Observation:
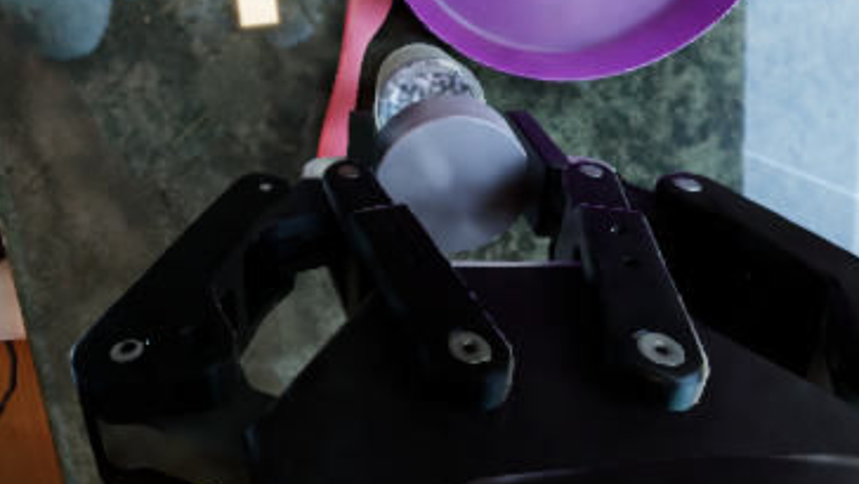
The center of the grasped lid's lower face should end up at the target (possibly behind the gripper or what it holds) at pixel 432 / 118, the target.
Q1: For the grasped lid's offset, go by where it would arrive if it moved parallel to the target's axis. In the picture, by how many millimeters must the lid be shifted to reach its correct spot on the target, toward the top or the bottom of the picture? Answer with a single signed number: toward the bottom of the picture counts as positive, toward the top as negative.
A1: -5.4 mm
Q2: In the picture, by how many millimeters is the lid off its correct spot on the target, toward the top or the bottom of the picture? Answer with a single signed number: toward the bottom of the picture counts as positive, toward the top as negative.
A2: +5.4 mm
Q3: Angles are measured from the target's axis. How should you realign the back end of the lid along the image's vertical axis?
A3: Tilt it up
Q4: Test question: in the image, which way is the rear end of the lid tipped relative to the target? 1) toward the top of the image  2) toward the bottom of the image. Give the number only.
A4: 2
